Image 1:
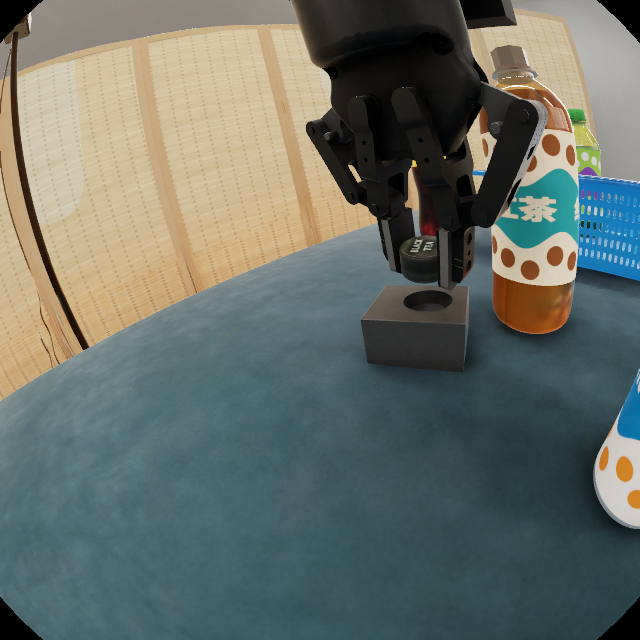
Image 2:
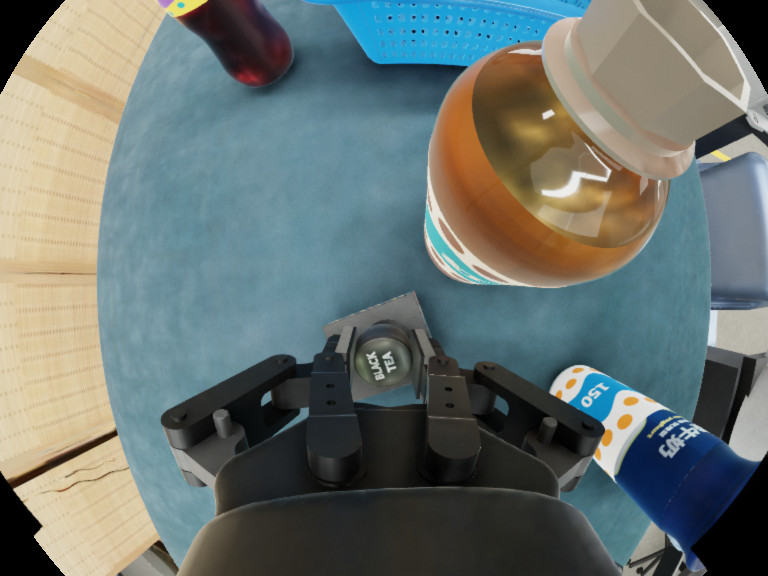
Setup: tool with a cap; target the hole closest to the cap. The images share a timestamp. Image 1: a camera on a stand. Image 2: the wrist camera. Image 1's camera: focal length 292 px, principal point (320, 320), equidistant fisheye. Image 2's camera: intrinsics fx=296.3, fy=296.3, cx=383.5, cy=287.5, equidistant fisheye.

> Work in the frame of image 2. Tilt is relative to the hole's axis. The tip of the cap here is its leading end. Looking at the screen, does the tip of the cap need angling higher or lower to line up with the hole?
Lower
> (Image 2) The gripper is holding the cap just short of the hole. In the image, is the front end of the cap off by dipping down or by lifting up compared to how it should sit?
up
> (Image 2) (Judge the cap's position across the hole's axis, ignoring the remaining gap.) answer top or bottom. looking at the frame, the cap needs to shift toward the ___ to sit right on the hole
bottom
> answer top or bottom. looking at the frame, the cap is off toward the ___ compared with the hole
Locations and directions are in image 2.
top
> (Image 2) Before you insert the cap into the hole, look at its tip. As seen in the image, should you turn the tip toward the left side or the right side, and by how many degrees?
The right side, 7 degrees
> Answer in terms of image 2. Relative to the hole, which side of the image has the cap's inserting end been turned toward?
Left
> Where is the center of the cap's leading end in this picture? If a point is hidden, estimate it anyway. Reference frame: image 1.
(426, 269)
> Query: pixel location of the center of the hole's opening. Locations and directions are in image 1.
(427, 300)
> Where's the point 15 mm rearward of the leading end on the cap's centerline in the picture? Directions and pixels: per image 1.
(423, 247)
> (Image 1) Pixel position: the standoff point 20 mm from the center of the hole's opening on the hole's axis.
(425, 269)
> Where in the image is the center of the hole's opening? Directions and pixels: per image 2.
(388, 345)
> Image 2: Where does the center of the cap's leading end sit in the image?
(383, 349)
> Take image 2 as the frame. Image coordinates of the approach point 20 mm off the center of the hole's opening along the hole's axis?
(384, 352)
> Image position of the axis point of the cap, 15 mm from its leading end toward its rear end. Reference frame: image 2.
(383, 362)
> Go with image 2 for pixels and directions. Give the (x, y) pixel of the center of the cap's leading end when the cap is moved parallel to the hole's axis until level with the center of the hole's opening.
(387, 342)
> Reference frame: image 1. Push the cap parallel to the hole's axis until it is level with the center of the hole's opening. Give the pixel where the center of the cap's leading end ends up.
(428, 298)
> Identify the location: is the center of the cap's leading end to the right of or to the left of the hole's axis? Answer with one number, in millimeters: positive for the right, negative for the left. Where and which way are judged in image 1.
0
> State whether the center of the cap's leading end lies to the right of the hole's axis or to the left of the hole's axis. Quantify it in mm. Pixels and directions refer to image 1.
0 mm
